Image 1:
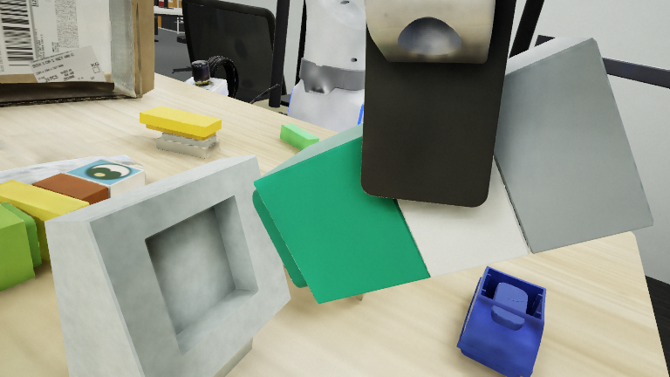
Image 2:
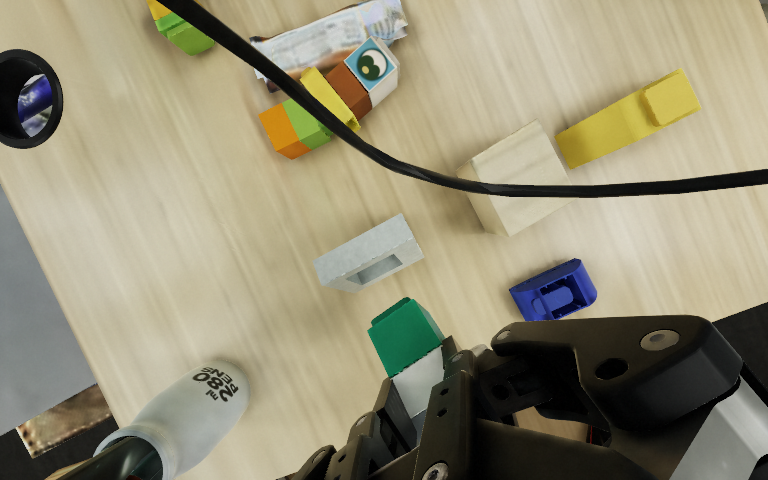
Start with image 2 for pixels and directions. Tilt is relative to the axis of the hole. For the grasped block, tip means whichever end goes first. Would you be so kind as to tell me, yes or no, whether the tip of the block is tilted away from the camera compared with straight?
Yes

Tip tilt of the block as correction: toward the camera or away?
As correction, the tip should be tilted 15° toward the camera.

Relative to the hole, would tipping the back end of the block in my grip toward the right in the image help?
No

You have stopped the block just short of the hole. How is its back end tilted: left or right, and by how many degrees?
Right, 4°

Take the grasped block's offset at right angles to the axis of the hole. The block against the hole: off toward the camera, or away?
toward the camera

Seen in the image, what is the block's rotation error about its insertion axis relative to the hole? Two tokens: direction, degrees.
anticlockwise 3

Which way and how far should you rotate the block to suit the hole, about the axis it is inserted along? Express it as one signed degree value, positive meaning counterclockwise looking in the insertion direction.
-3°
